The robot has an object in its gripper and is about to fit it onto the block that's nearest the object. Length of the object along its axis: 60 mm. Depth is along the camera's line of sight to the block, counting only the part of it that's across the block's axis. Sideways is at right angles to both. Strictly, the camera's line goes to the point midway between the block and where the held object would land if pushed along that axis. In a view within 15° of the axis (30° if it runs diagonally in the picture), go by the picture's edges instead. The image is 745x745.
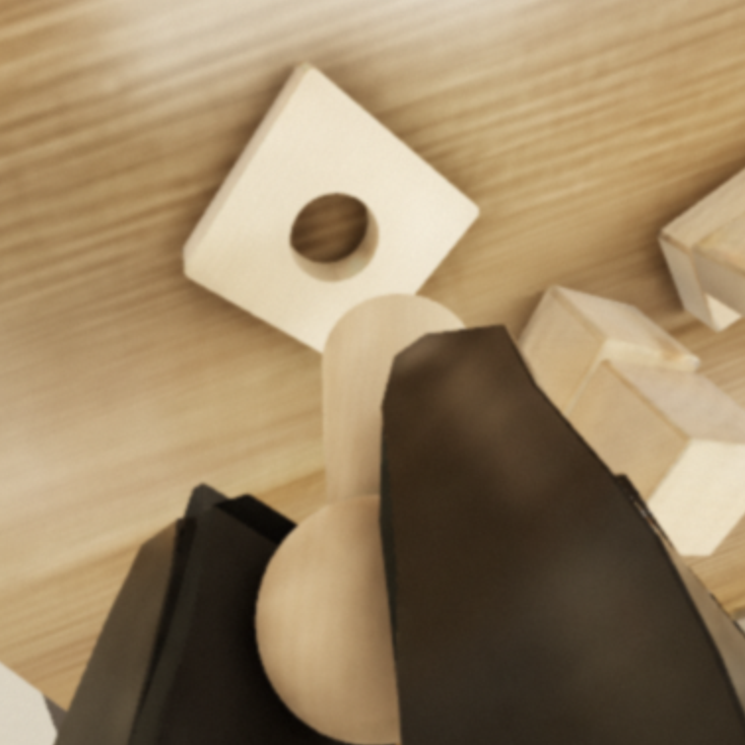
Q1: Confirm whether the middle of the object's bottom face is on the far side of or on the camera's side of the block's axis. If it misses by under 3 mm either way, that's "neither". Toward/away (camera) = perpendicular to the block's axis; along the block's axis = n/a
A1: Far side

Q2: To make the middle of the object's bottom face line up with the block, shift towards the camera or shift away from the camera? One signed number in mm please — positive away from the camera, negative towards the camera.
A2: -6

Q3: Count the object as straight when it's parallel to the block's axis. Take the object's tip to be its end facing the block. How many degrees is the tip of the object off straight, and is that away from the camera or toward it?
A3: 14°, away from the camera

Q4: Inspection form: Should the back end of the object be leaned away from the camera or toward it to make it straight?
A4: The back end should be leaned 14° away from the camera.

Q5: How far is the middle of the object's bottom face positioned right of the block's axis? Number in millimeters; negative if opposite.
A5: 0

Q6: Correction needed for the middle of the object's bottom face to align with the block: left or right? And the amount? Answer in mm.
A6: 0 mm

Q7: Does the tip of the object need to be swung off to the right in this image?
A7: No.
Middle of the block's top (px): (335,241)
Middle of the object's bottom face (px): (399,367)
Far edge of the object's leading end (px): (425,430)
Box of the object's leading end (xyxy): [322, 293, 477, 433]
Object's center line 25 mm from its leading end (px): (390,454)
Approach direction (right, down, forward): [-0.25, -0.59, 0.77]
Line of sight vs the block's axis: 23°
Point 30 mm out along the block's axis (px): (368,309)
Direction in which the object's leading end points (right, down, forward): [0.05, -0.50, 0.87]
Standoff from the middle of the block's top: 40 mm
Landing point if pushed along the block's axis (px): (349,266)
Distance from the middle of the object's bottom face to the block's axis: 6 mm
